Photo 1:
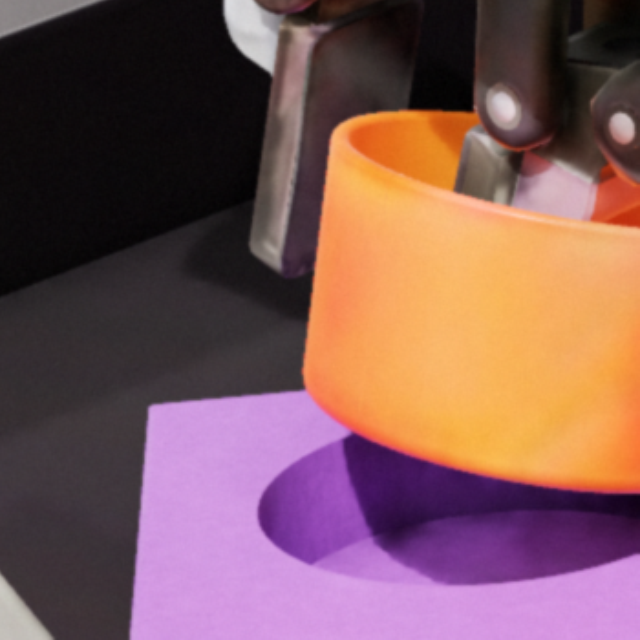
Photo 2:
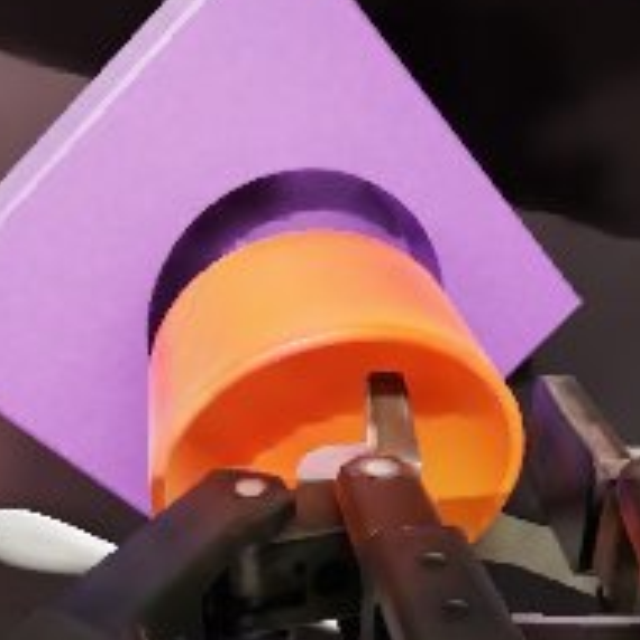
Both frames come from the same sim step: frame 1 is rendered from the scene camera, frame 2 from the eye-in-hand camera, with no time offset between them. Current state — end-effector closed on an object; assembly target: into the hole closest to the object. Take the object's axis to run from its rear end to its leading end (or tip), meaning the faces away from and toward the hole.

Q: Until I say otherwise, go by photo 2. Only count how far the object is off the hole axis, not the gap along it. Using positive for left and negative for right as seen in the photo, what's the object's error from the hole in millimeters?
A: +2.3 mm
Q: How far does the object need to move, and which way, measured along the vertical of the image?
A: 4.2 mm toward the top
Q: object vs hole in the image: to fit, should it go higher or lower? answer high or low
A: high
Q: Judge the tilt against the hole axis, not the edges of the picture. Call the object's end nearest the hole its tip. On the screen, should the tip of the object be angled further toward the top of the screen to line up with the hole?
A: No
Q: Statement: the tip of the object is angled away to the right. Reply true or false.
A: true
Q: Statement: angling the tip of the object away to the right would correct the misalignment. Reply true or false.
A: false
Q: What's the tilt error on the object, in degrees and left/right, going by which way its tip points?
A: 7° right
